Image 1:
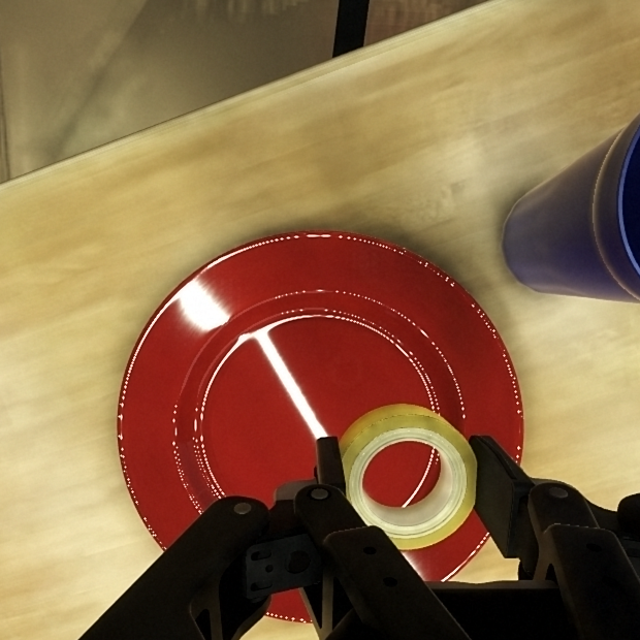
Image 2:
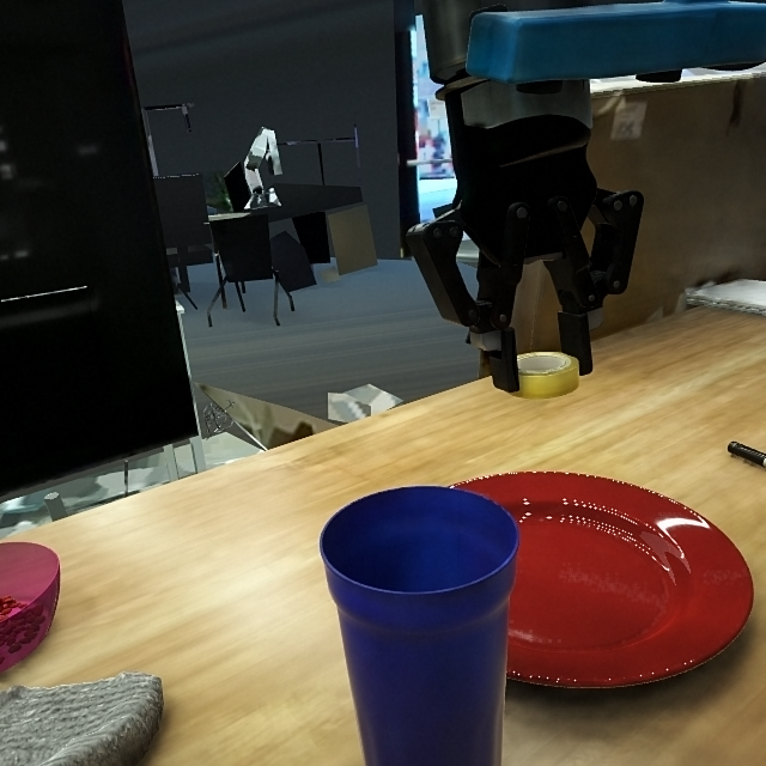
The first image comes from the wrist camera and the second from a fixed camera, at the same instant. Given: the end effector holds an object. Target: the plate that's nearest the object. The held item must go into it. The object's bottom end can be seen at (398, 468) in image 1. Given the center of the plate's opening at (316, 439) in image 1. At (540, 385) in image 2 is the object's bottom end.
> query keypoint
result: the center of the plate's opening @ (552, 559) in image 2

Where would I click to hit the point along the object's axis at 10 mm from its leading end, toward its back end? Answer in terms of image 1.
(404, 479)

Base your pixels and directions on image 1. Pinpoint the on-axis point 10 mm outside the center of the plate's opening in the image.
(316, 444)

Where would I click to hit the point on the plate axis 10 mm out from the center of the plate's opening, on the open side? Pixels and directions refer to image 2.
(552, 547)

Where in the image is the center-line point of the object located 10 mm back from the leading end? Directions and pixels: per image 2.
(539, 370)

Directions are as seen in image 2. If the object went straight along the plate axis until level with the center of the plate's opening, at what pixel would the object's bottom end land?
(539, 596)

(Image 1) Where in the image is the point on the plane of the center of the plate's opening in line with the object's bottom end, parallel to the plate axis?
(365, 388)

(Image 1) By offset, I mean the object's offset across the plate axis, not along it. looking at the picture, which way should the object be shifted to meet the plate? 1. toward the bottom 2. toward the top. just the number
1

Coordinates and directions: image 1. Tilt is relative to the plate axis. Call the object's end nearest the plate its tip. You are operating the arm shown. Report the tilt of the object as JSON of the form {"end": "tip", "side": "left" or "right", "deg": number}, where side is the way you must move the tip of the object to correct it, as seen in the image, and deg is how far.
{"end": "tip", "side": "right", "deg": 3}

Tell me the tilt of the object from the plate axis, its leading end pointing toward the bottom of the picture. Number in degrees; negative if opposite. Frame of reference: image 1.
-1

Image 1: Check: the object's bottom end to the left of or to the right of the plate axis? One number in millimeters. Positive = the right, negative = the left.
+30.8
